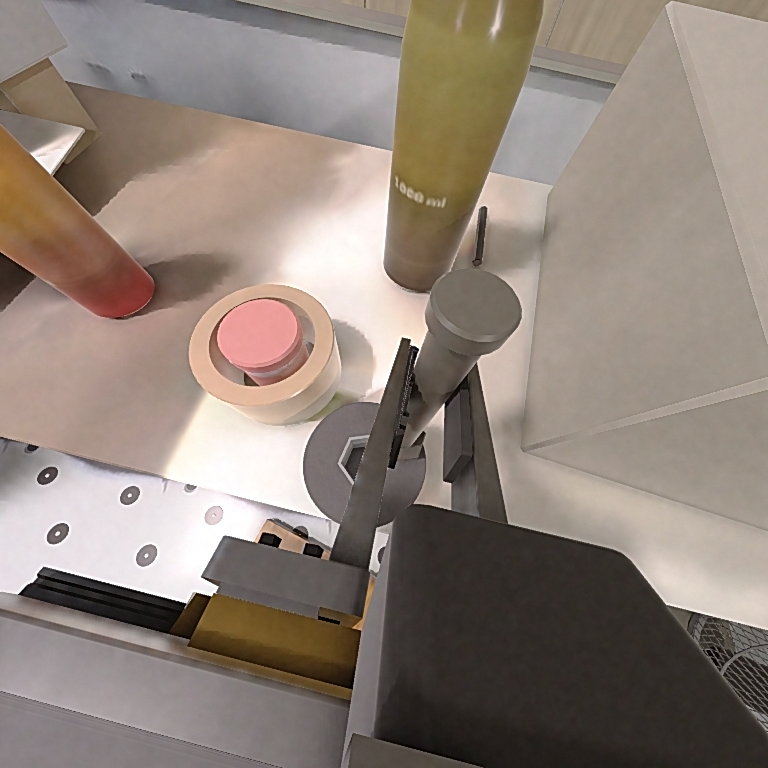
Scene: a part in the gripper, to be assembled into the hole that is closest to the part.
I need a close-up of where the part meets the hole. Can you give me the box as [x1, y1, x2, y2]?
[310, 350, 500, 540]
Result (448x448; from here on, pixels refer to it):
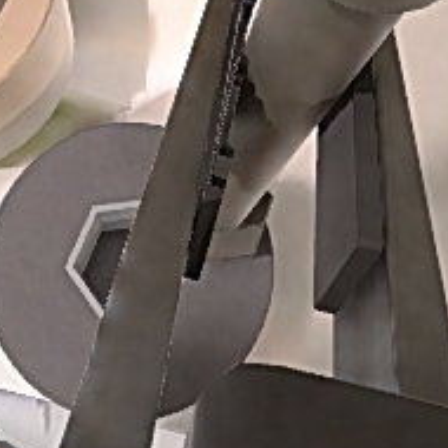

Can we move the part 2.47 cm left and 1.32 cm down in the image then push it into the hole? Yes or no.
Yes. It's already straight, so go ahead.

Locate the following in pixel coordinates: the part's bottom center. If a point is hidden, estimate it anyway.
[214, 208]

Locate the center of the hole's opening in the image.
[131, 258]

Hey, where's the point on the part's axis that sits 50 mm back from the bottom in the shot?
[245, 157]

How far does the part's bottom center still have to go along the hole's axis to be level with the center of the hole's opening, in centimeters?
Can't tell exactly when looking along the axis: probably 0.10 to 2.20 cm. A side view would help.

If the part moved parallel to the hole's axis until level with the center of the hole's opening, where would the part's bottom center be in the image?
[210, 215]

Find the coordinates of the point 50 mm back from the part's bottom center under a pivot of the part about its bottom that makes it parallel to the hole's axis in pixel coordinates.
[242, 161]
